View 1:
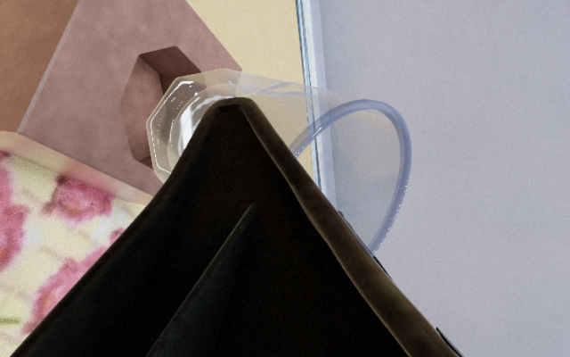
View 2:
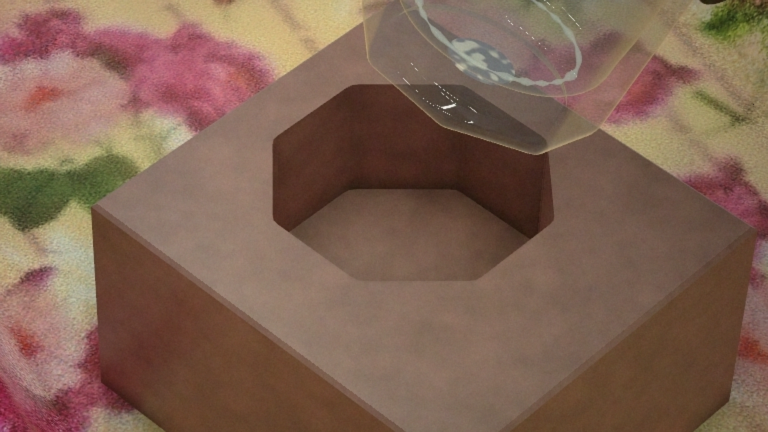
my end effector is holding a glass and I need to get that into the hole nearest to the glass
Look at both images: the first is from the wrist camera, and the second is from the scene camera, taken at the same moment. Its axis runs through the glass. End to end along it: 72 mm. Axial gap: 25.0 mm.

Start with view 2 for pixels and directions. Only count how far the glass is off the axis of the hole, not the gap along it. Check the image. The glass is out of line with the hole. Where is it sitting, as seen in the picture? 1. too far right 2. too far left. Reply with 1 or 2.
1

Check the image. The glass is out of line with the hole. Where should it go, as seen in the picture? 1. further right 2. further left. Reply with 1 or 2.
2

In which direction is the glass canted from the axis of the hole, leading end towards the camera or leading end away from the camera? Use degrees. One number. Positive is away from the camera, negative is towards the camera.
-11

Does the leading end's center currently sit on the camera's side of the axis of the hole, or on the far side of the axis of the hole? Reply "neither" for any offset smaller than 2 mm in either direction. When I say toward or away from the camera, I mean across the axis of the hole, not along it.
Far side

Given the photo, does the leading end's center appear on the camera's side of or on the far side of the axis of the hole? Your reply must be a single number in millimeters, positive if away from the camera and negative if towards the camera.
+3.5
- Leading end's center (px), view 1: [203, 130]
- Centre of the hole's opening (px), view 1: [171, 112]
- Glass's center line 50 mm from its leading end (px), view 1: [289, 182]
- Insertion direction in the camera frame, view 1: [-0.89, -0.12, 0.45]
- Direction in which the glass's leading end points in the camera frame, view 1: [-0.66, -0.40, 0.64]
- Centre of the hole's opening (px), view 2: [411, 179]
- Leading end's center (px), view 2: [475, 71]
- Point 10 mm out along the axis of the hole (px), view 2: [413, 141]
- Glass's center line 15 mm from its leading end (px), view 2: [509, 7]
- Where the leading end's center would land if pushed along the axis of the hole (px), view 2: [469, 169]
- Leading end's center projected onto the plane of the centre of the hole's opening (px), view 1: [155, 126]

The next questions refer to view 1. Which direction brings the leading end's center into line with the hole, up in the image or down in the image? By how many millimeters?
Up, 6.3 mm

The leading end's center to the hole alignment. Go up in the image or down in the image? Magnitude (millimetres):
Up, 6.3 mm

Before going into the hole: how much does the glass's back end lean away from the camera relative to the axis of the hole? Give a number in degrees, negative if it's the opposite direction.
-18

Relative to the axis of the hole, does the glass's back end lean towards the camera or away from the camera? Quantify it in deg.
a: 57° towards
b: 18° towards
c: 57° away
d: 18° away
b
